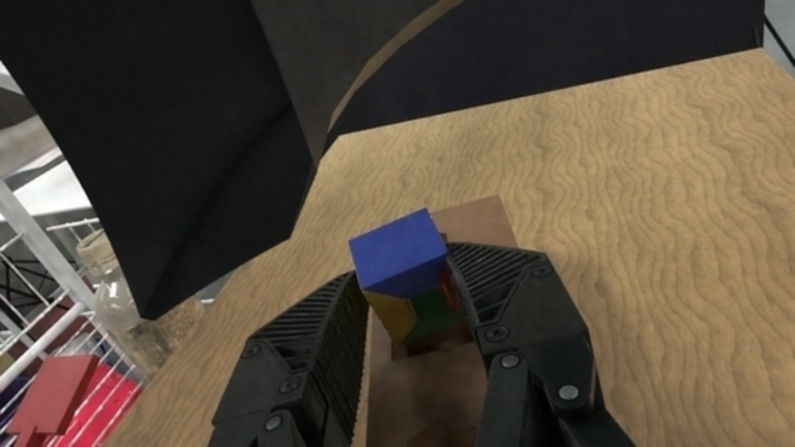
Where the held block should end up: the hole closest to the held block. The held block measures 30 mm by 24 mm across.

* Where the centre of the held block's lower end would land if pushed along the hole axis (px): (428, 318)
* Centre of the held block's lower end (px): (424, 307)
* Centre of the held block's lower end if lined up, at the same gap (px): (427, 315)

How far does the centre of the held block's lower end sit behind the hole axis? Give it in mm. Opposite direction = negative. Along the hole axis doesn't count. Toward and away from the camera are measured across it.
5

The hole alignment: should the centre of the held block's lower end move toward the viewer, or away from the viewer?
Toward
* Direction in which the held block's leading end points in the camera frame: [0.31, 0.68, 0.67]
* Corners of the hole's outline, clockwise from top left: (391, 313), (468, 293), (478, 341), (391, 361)
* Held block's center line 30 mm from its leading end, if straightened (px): (400, 244)

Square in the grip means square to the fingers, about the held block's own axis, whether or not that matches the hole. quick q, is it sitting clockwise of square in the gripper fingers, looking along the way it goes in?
no
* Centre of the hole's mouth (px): (431, 326)
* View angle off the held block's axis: 38.3 degrees

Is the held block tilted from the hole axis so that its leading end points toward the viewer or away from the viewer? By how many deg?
Away, 12.4 degrees

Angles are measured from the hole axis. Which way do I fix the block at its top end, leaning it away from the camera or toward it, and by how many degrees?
Away from the camera, 12.4°

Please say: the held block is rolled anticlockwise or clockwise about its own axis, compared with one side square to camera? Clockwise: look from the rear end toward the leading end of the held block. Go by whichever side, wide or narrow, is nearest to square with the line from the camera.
Clockwise

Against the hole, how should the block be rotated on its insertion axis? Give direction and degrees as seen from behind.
Clockwise 10.8°
